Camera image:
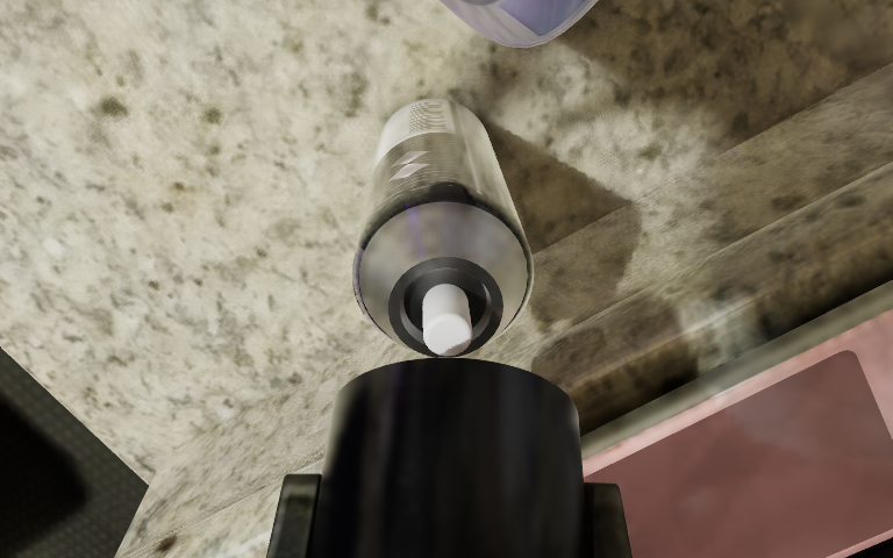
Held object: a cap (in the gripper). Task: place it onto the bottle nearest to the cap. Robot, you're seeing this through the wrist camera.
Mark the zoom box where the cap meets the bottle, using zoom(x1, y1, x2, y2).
zoom(320, 198, 680, 558)
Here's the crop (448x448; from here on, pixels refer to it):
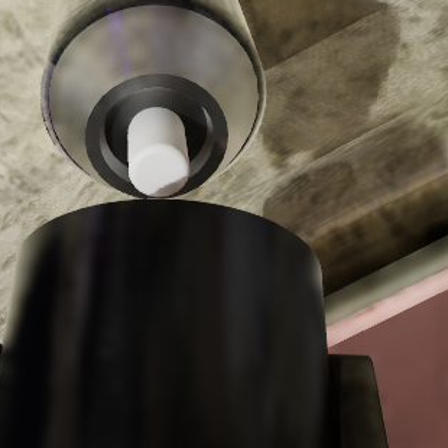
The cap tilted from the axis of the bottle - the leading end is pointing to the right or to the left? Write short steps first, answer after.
Leading end at [167, 276]
20 mm back along its center line: [163, 394]
If it were straight, that would be at [174, 361]
The difference has a component of 13.6 px to the left
At about 6.57 px/mm, that's 13.6 / 6.57 = 2.1 mm
Its tail end leans asin(2.1 / 20) = 6° that way, so its leading end points to the right
Final answer: right
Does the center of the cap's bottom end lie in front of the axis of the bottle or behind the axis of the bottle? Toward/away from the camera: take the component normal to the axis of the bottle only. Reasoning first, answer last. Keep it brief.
Leading end at [167, 276], bottle at [159, 173]
Gap along the axis ≈ 24.9 mm
Pushed straight on, it lands at [161, 197]
Its miss has a component of 23.3 px away from the viewer
Scale that way ≈ 4.36 px/mm
Offset = 23.3 / 4.36 = 5.3 mm
Final answer: behind
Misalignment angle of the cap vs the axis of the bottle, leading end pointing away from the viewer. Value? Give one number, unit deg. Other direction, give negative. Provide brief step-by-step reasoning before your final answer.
If it were straight, the cap would be seen about 38° from end-on
It's seen about 64° from end-on
Its tail end leans 64 - 38 = 26° away from the viewer, so its leading end points toward the viewer
Final answer: -26
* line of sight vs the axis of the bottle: 31 deg
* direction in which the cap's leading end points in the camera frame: [0.04, -0.79, 0.62]
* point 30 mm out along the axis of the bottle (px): [167, 270]
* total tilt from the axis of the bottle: 26 deg
